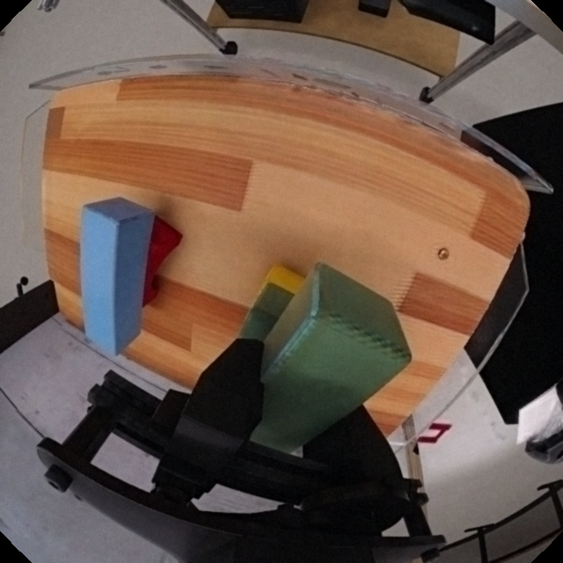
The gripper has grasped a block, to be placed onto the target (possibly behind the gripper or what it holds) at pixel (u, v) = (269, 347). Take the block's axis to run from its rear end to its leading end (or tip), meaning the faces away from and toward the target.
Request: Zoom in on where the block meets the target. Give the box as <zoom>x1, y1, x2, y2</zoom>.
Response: <zoom>170, 230, 410, 470</zoom>
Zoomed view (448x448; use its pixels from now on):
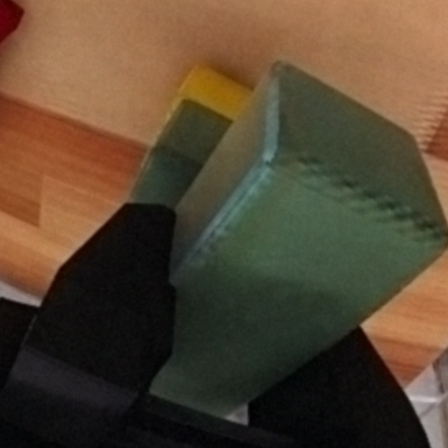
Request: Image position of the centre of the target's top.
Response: [185, 220]
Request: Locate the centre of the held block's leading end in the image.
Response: [228, 250]
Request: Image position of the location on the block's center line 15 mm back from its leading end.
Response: [220, 304]
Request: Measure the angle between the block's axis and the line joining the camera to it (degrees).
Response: 46
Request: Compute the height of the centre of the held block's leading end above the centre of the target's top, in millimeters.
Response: 8
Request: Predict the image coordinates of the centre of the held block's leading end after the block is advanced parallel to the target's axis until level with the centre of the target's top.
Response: [233, 227]
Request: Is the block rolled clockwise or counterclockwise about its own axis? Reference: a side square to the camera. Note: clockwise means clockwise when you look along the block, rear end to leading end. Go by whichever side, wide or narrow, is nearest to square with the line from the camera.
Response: Clockwise
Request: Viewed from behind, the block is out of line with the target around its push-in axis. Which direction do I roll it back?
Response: Counterclockwise
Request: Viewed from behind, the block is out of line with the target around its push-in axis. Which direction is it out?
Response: Clockwise
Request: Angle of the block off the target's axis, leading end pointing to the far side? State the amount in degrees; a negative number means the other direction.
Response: -3
